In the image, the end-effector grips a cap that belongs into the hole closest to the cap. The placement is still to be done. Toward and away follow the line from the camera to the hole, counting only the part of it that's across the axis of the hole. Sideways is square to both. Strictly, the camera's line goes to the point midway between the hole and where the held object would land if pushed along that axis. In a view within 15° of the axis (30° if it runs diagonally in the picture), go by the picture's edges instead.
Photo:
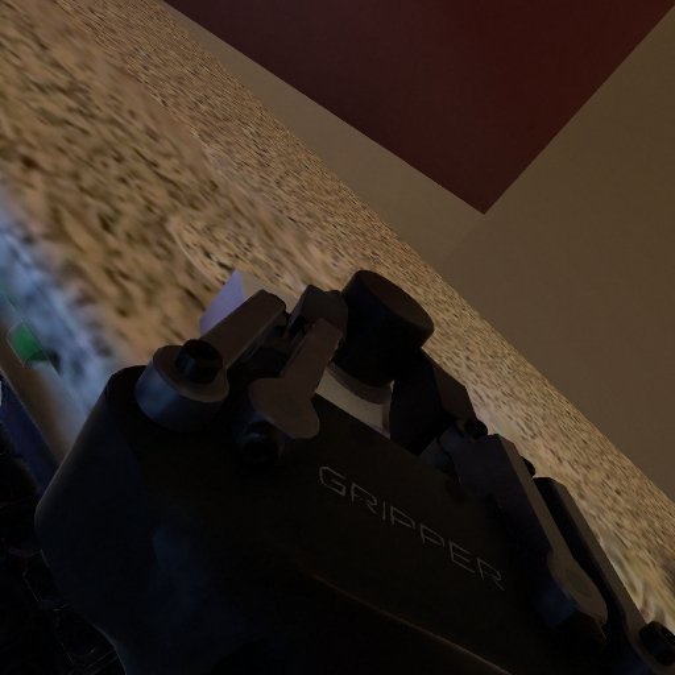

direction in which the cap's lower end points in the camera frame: [-0.56, 0.74, 0.37]
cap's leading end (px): (353, 354)
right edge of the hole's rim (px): (390, 400)
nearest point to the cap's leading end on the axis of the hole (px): (358, 356)
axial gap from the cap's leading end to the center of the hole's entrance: 4 mm
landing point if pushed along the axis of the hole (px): (346, 362)
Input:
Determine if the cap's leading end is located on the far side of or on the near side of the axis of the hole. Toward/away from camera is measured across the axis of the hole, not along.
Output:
near side
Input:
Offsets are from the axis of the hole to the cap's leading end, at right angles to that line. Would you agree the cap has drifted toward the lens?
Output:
Yes
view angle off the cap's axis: 68°
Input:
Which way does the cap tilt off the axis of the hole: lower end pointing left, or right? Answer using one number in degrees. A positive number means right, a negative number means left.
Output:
4
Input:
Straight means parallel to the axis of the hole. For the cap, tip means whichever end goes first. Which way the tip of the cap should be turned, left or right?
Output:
It should be turned to the left.
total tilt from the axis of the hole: 4°
